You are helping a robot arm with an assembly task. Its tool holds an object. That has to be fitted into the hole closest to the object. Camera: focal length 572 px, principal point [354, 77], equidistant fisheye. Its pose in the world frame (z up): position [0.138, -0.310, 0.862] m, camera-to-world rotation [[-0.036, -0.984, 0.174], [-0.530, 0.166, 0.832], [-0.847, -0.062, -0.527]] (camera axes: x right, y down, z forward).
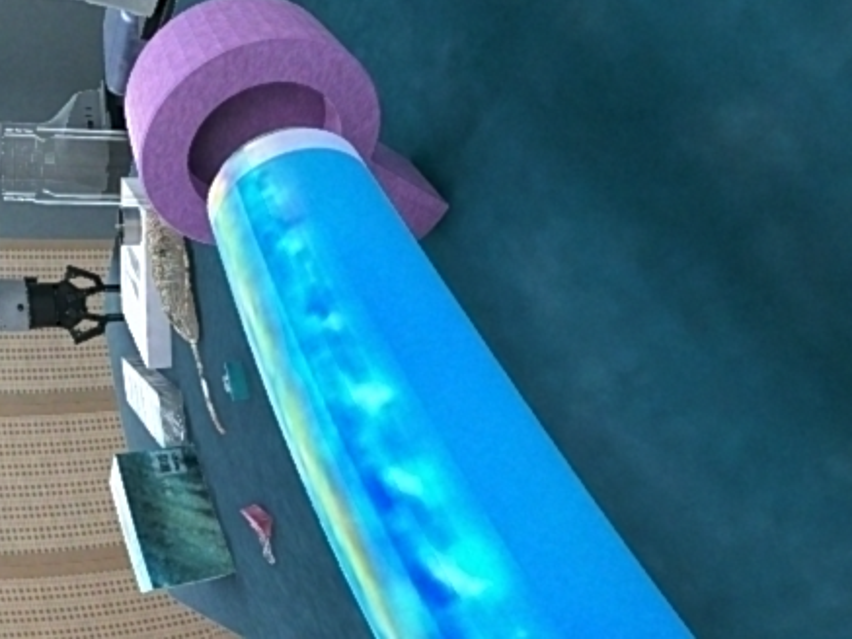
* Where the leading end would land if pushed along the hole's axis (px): [265, 154]
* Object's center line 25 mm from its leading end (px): [311, 244]
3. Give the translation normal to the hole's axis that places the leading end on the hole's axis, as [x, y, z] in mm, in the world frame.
[0.3, -0.2, -0.4]
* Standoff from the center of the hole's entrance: 14.9 mm
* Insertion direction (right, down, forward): [-0.44, -0.47, 0.76]
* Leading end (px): [282, 184]
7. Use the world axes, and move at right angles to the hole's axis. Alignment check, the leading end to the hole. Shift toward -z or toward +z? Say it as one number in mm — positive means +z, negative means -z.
-0.4
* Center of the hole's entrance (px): [267, 153]
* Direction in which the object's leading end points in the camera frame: [-0.38, -0.49, 0.78]
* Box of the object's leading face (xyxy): [212, 124, 349, 235]
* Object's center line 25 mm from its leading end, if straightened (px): [316, 242]
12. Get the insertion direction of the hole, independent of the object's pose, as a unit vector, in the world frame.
[0.61, 0.79, 0.00]
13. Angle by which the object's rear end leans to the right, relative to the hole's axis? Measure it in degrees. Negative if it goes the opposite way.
-3
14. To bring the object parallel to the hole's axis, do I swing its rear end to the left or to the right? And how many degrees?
3° right
